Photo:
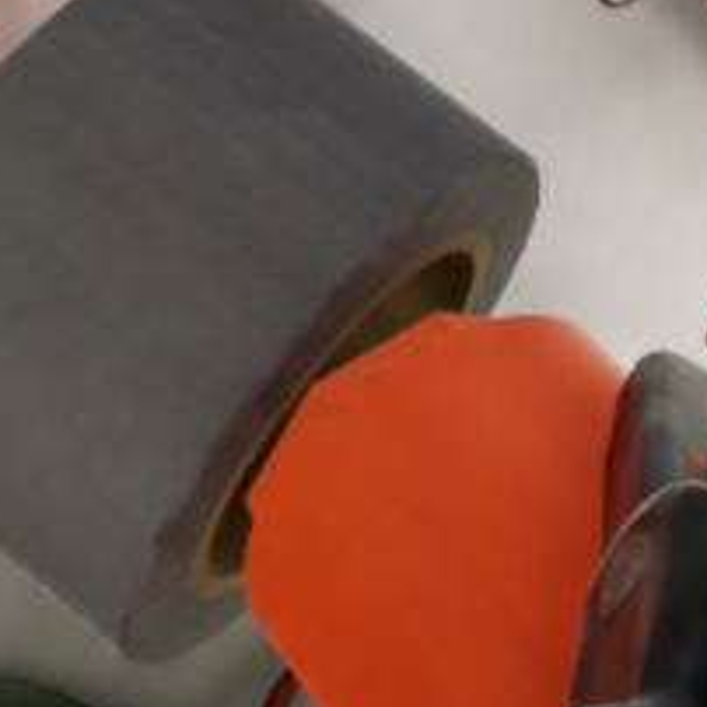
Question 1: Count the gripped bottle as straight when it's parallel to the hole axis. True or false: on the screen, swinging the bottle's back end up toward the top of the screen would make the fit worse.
False
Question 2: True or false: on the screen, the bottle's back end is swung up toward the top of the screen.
False
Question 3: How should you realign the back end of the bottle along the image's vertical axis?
Tilt it up
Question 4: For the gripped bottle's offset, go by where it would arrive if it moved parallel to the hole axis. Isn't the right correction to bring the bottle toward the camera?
No
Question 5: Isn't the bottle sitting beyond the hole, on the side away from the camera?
No
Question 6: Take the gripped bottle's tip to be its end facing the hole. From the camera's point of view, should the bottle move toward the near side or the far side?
Toward the far side.
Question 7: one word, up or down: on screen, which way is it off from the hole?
up
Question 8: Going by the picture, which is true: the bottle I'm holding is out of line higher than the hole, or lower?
higher
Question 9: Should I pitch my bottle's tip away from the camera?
No.
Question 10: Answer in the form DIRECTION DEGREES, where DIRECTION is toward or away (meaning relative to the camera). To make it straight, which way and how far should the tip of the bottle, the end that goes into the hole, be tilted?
toward 24
